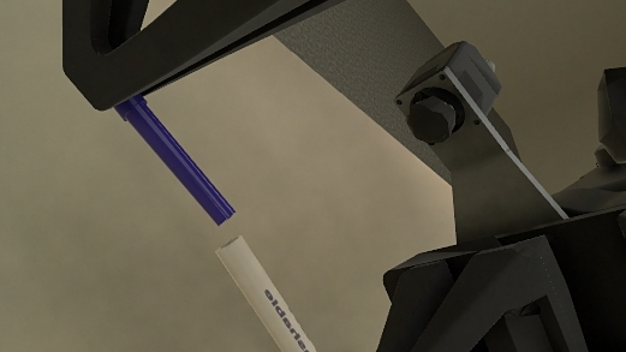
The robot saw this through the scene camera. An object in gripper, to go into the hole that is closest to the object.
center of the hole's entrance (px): (228, 243)
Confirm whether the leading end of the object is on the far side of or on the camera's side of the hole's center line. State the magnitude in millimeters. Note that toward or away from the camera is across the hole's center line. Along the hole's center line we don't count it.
Unclear from this view: somewhere between 9.0 mm to the camera's side and 5.0 mm to the far side. A closer look or another angle would help.
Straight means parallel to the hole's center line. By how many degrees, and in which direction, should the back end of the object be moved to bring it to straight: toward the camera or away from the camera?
6°, toward the camera
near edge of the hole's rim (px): (228, 244)
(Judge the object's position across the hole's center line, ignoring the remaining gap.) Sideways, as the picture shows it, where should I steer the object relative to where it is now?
Further left
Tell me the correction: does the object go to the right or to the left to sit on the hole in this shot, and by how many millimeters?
To the left, 3.3 millimeters
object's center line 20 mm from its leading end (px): (177, 160)
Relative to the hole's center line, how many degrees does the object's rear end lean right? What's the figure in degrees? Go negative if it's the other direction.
-7
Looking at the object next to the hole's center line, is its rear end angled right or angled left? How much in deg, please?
7 degrees left
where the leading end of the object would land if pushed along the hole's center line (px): (239, 237)
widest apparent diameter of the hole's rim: 25 px
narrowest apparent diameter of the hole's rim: 2 px
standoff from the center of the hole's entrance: 5.7 mm
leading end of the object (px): (227, 219)
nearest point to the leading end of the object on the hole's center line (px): (216, 225)
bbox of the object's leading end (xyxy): [218, 211, 236, 226]
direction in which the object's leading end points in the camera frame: [0.65, 0.76, 0.05]
